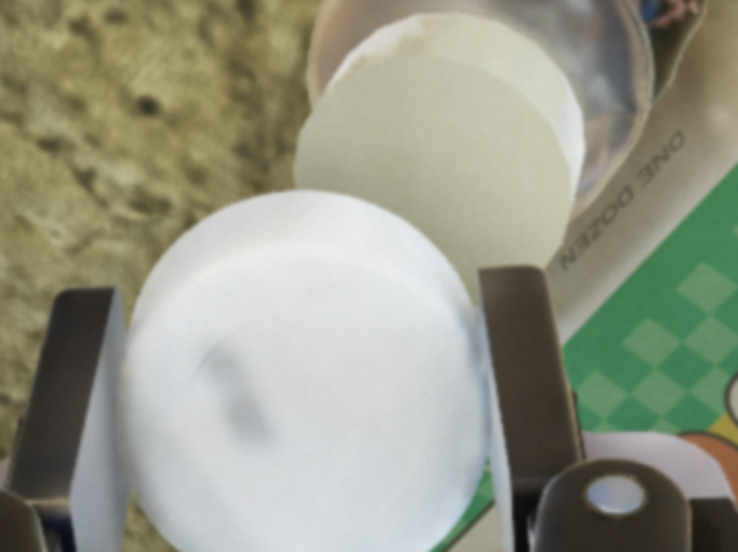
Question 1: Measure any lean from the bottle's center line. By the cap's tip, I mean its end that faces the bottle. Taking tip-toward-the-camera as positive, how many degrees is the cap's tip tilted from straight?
-17 degrees
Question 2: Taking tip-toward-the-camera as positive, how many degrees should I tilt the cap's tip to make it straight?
17 degrees
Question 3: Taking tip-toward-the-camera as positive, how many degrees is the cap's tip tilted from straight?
-17 degrees
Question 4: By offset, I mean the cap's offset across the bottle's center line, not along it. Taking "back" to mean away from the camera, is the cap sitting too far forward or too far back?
too far back
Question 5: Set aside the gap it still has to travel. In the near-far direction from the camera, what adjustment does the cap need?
Move it nearer the camera.
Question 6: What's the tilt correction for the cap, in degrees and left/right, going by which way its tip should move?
9° right
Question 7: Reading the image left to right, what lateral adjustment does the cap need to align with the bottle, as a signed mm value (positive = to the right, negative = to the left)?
+5.2 mm
